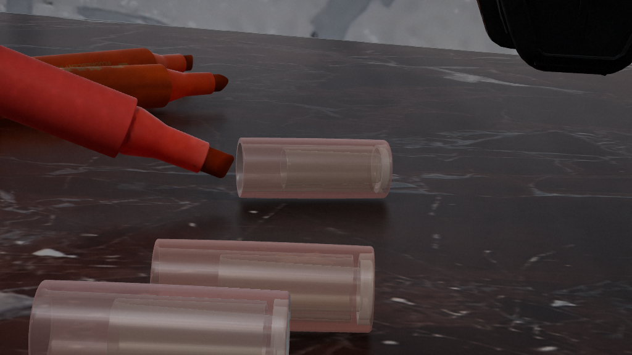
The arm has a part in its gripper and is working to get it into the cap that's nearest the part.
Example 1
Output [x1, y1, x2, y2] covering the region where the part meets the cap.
[140, 110, 270, 240]
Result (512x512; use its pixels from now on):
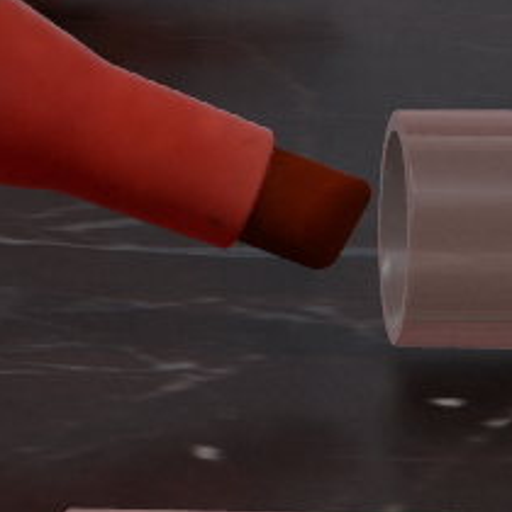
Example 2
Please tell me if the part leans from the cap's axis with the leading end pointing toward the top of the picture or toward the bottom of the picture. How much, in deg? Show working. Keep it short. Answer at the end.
Leading end at (358, 231)
20 mm back along its center line: (44, 111)
If it were straight, that would be at (19, 230)
The difference has a component of 118.3 px toward the top of the picture
At about 16.98 px/mm, that's 118.3 / 16.98 = 7.0 mm
Its tail end leans asin(7.0 / 20) = 20° that way, so its leading end points toward the bottom of the picture
Answer: 20° down
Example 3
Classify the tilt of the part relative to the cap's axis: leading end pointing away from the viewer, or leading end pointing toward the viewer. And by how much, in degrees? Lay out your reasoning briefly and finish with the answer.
If it were straight, the part would be seen about 83° from end-on
It's seen about 79° from end-on
Its tail end leans 83 - 79 = 4° toward the viewer, so its leading end points away from the viewer
Answer: 4° away
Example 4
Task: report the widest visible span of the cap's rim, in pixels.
186
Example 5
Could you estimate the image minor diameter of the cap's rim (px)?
25
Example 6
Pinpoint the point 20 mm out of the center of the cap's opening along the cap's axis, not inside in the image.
(58, 227)
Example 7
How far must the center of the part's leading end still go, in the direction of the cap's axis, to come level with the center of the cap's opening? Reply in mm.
2.4 mm
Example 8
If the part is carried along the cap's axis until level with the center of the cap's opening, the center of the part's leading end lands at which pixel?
(397, 231)
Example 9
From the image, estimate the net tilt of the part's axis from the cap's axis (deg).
21
